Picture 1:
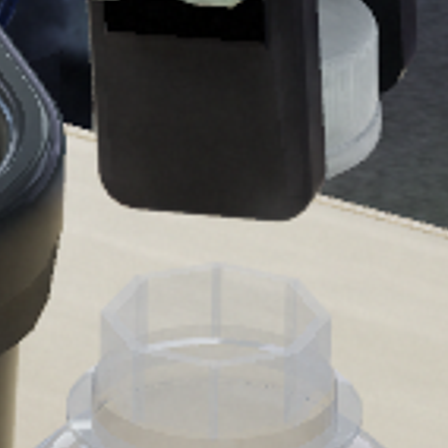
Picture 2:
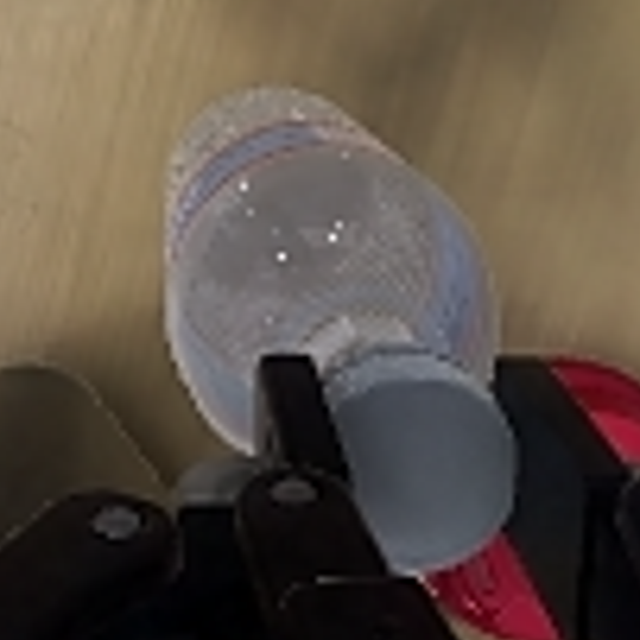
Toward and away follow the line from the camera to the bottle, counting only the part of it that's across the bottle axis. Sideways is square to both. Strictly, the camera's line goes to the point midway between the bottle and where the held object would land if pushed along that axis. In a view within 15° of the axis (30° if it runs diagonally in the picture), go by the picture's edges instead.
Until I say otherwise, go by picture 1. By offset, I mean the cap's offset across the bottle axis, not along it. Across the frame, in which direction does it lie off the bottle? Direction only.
right

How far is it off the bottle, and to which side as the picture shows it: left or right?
1.8 mm to the right

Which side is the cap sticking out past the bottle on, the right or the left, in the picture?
right
